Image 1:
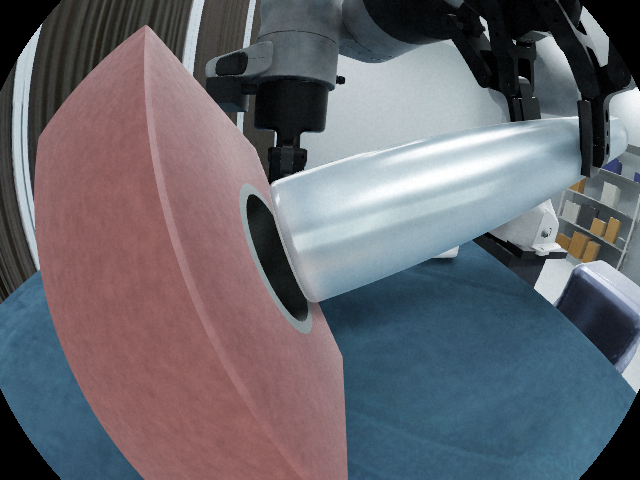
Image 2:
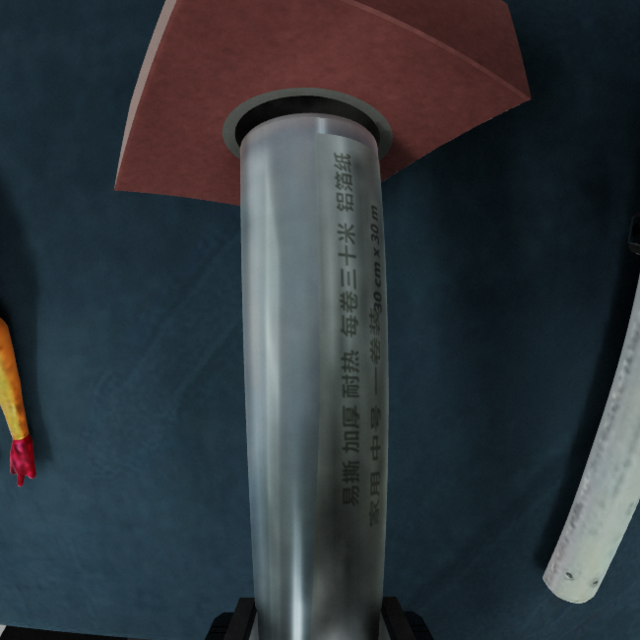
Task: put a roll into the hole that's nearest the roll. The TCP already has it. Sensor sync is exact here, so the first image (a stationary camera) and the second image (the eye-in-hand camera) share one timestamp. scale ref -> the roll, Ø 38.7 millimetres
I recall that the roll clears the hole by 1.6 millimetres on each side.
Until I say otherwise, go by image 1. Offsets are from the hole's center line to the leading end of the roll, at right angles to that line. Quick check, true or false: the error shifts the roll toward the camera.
True

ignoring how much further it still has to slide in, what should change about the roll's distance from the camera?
make it farther

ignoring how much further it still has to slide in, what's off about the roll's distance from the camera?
it's too close

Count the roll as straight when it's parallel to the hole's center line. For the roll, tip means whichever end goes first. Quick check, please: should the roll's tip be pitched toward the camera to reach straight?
No

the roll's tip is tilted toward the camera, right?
yes

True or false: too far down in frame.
False

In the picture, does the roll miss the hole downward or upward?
It misses upward in the picture.

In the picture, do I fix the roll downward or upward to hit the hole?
Fix it downward in the picture.

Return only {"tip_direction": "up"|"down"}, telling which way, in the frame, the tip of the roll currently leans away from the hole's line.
{"tip_direction": "up"}

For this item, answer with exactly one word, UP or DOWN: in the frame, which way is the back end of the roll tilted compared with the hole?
DOWN
